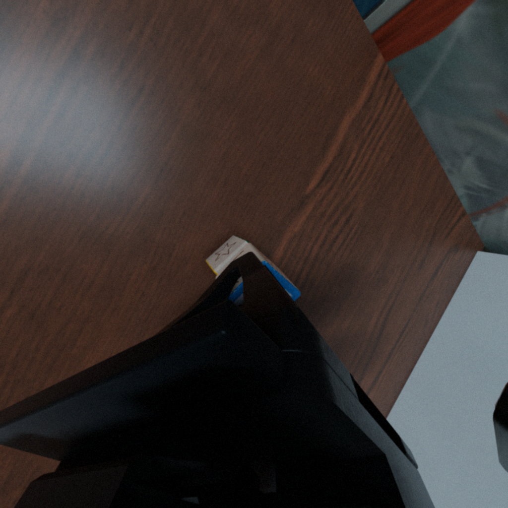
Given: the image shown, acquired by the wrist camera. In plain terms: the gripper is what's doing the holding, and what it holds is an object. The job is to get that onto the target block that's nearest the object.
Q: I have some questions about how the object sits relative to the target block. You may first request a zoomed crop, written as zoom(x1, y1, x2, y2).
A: zoom(190, 210, 300, 320)
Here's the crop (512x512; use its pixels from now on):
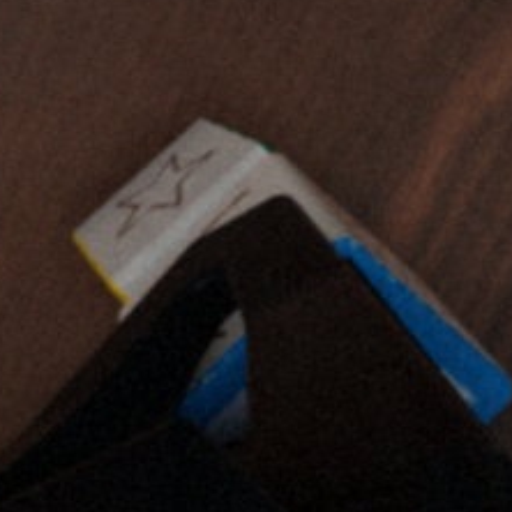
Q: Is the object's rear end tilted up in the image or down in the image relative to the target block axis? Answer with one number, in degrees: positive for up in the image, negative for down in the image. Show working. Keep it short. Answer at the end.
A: Leading end at (272, 296)
10 mm back along its center line: (291, 330)
If it were straight, that would be at (303, 320)
The difference has a component of 8.6 px down in the image
At about 7.47 px/mm, that's 8.6 / 7.47 = 1.2 mm
Its rear end leans asin(1.2 / 10) = 7° that way, so its leading end points up in the image
Answer: -7
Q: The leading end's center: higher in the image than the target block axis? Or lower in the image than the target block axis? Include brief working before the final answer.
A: Leading end at (272, 296), target block at (252, 284)
Gap along the axis ≈ 11.5 mm
Pushed straight on, it lands at (242, 272)
Its miss has a component of 13.6 px up in the image
Scale that way ≈ 6.47 px/mm
Offset = 13.6 / 6.47 = 2.1 mm
Answer: higher
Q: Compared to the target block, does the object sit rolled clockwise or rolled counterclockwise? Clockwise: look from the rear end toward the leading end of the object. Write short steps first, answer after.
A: Across its leading end, its midline runs from (196, 376) to (350, 215)
Matched to the target block, that would run from (184, 366) to (360, 226)
So it's rolled about 9° counterclockwise
Answer: counterclockwise
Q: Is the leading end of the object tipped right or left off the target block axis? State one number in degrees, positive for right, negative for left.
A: 9
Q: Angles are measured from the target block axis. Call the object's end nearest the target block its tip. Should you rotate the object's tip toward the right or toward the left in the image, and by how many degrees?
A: Toward the left, 9°
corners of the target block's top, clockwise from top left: (107, 288), (268, 140), (379, 281), (237, 420)
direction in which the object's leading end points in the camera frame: [-0.26, -0.34, 0.90]
